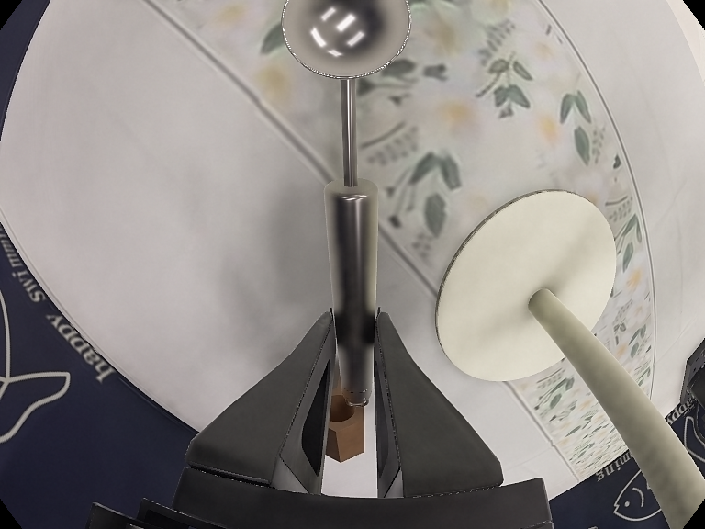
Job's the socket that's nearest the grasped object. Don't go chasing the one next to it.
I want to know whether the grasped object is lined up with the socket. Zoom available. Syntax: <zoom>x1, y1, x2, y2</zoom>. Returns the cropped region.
<zoom>290, 310, 420, 440</zoom>
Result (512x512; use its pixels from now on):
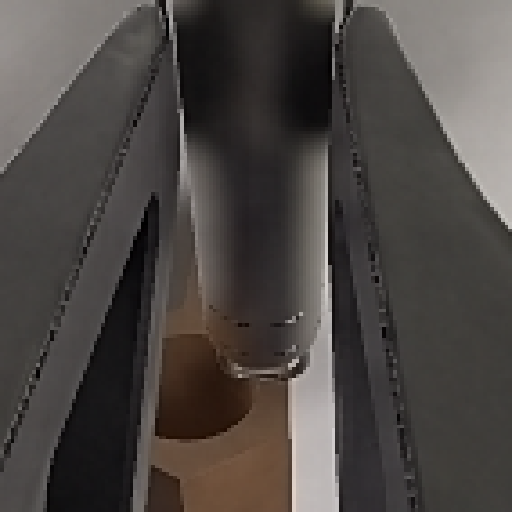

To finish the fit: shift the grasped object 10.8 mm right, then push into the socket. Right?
Not yet. That move goes the wrong way. Tilt the grasped object's back end 11° to the far side, pivoting on its leading end. Shift the grasped object 10.8 mm left. Then guide it straight in.

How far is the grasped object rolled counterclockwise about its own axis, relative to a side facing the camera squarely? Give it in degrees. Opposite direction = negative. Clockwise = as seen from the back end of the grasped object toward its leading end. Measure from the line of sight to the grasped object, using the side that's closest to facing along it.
-3
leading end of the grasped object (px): [264, 379]
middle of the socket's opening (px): [187, 385]
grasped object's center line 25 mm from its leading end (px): [261, 288]
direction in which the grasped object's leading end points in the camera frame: [0.03, 0.82, 0.57]
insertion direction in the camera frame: [0.04, 0.91, 0.41]

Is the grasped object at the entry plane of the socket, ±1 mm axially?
yes
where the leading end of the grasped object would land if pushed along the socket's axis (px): [264, 380]
